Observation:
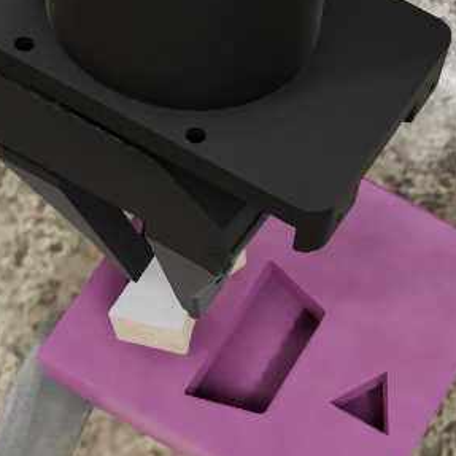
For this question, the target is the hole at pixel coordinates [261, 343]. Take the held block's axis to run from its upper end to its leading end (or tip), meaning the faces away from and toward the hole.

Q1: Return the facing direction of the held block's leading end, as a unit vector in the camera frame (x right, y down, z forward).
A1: [-0.06, 0.27, 0.96]

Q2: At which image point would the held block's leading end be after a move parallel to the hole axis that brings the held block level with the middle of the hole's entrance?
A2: (188, 293)

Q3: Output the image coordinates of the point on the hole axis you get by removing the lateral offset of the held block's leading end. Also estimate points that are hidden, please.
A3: (261, 342)

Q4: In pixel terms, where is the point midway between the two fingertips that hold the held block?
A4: (177, 288)

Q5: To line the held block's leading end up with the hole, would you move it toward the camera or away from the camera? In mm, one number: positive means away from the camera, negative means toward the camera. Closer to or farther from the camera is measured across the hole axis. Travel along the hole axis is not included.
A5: -18.1

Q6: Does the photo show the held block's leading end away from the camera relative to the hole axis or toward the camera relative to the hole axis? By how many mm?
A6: 18.1 mm away

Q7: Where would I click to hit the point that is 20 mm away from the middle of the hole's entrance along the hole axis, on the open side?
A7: (261, 317)

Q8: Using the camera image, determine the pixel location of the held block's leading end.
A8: (187, 292)

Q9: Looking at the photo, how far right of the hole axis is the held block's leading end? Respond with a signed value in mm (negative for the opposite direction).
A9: -21.3

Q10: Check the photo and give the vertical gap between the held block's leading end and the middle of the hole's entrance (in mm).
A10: 1.0
